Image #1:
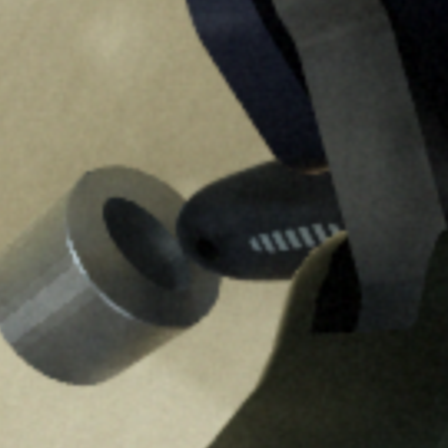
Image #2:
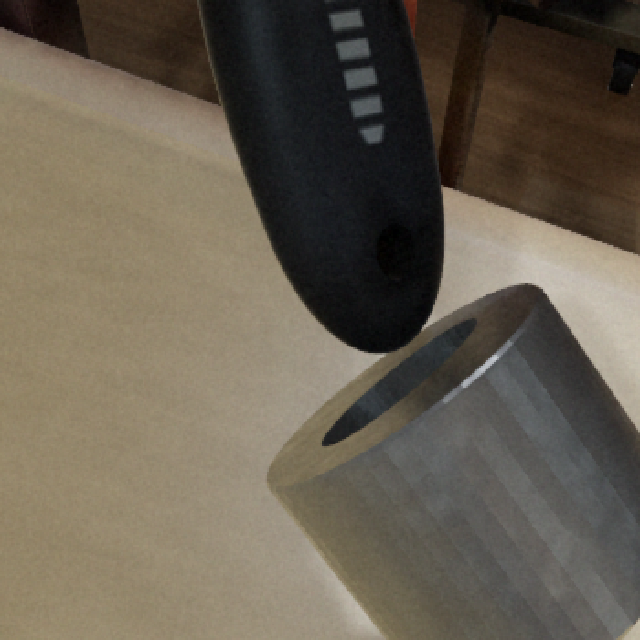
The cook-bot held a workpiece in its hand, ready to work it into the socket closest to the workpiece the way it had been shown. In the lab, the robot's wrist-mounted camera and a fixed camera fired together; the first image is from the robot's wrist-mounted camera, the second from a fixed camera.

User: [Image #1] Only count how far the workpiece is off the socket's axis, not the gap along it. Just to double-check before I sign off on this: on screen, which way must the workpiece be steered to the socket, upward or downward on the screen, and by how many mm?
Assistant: Upward, 4.8 mm

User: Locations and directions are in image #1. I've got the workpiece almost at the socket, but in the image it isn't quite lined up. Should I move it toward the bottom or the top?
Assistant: top

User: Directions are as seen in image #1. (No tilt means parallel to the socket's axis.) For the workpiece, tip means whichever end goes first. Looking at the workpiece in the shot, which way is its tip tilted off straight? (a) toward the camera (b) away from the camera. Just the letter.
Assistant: b

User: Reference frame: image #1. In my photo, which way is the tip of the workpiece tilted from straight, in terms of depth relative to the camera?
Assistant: Away from the camera

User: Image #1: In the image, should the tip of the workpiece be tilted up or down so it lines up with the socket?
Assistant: down

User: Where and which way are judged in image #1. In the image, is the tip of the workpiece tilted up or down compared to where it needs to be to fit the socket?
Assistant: up

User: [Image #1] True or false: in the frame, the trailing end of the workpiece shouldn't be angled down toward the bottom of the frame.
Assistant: True

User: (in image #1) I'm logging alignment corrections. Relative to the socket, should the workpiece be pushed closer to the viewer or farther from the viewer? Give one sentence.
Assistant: It should be pushed closer to the viewer.

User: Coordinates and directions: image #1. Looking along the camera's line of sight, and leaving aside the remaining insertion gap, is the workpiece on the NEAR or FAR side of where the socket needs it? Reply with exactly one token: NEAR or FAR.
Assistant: FAR
